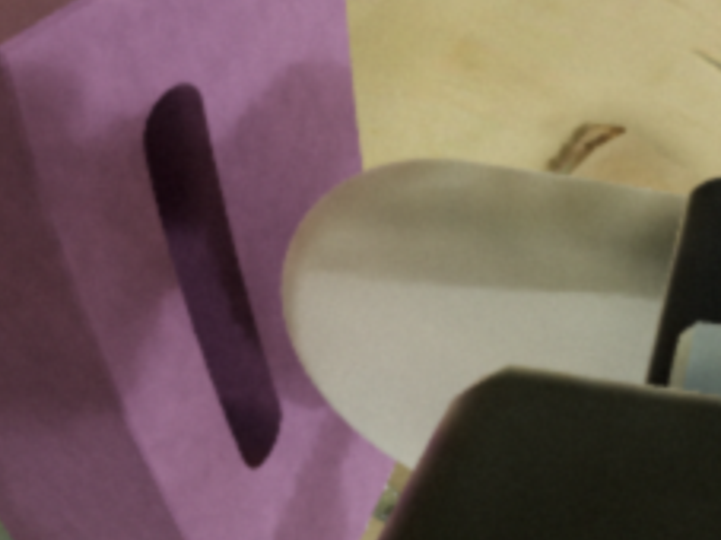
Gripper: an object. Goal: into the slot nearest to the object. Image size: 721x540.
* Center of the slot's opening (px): (217, 298)
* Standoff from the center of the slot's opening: 0.0083 m
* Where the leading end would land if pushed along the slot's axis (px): (239, 307)
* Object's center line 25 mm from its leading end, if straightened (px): (485, 348)
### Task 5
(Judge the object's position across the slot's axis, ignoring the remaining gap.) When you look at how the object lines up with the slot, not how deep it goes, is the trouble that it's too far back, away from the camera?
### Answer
Yes
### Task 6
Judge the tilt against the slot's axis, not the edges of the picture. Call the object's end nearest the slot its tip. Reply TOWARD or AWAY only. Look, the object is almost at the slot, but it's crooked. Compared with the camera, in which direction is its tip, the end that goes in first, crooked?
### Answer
AWAY
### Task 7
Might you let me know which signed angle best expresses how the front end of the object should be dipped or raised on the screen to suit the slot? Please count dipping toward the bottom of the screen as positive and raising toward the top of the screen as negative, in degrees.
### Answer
+2.8°
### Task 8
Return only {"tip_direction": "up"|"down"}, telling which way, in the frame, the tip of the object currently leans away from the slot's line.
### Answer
{"tip_direction": "up"}
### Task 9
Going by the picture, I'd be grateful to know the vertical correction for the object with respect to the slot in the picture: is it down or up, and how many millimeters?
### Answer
Up, 0.6 mm
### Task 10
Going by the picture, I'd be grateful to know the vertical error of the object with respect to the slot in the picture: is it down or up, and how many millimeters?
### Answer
Down, 0.6 mm
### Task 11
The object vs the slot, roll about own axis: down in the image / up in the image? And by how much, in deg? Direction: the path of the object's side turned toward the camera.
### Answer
Down, 6.0°
